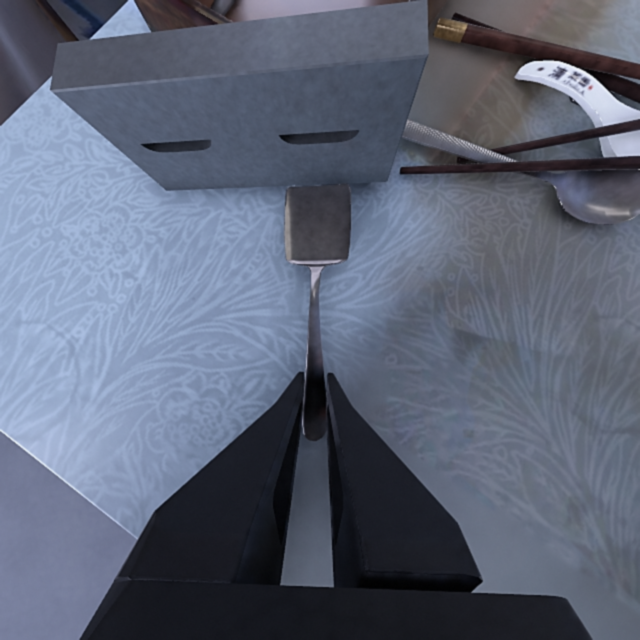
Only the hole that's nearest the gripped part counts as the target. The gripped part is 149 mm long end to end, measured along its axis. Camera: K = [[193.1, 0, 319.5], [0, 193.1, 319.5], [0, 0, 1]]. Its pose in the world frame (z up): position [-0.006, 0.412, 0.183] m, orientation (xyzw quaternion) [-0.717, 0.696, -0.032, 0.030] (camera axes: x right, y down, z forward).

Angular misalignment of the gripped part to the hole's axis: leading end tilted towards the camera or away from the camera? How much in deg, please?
away, 0.9°

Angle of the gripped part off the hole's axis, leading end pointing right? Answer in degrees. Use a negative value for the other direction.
-1.0

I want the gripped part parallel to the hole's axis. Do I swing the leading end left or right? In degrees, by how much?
right, 1.0°

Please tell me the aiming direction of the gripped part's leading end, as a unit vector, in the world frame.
[1.00, 0.02, -0.02]

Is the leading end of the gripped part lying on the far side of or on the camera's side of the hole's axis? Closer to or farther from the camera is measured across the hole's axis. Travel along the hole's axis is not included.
far side

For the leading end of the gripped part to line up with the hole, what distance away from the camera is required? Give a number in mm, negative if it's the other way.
-16.3

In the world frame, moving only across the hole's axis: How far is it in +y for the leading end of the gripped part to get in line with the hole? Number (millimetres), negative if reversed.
-0.2

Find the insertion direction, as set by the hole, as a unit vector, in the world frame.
[1.00, 0.00, 0.00]

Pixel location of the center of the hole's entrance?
(318, 138)

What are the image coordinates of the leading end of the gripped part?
(317, 185)

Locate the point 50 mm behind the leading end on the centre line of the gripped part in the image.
(316, 265)

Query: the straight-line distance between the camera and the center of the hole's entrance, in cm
13.9 cm

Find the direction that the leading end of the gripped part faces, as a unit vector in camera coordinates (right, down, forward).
[0.01, -0.99, 0.10]

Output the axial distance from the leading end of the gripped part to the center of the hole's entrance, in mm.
13.0 mm

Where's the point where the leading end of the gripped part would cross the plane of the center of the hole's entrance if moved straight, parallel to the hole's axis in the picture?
(318, 165)

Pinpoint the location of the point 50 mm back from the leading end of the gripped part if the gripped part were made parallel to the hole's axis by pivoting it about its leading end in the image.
(315, 266)
